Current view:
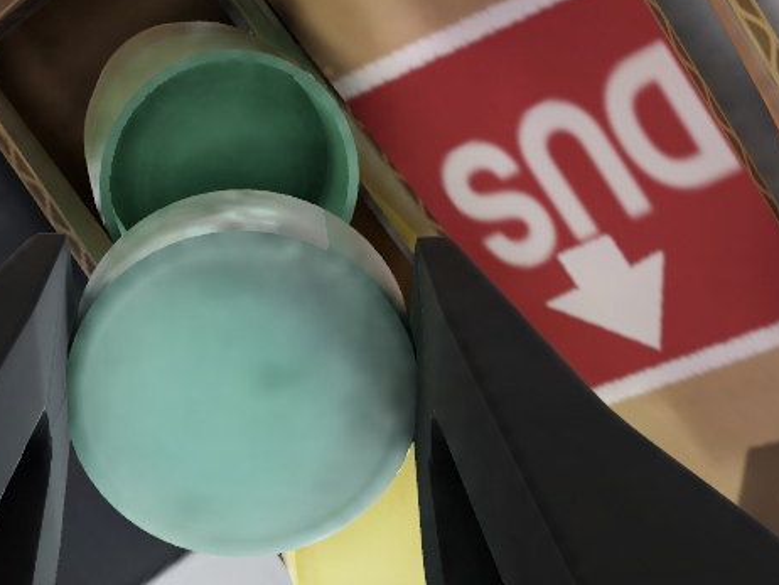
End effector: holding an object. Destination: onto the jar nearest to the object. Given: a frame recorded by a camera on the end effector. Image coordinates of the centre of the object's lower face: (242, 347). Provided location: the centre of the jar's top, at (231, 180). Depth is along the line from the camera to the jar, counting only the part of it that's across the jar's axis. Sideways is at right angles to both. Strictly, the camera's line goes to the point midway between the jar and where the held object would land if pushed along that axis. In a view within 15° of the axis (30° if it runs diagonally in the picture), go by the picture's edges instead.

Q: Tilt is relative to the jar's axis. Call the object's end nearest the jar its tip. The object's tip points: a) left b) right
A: b
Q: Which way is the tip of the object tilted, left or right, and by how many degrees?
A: Right, 13 degrees
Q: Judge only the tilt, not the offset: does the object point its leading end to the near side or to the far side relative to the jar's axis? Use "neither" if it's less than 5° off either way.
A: neither
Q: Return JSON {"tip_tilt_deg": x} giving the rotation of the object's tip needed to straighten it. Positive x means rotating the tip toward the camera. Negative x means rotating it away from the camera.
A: {"tip_tilt_deg": -4}
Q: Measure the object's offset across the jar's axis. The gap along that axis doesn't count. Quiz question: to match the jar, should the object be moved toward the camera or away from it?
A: Toward it
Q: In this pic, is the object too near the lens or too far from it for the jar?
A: Too far
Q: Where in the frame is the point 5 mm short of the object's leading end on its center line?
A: (242, 375)
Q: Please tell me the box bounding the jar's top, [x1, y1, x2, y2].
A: [99, 49, 358, 309]
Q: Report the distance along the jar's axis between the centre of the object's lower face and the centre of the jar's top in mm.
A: Hard to tell from nearly end-on: roughly 0 to 12 mm. A look from the side would settle it.
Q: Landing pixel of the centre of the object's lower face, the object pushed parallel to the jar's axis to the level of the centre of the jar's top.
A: (230, 322)
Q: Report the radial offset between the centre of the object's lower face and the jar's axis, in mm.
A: 13.8 mm
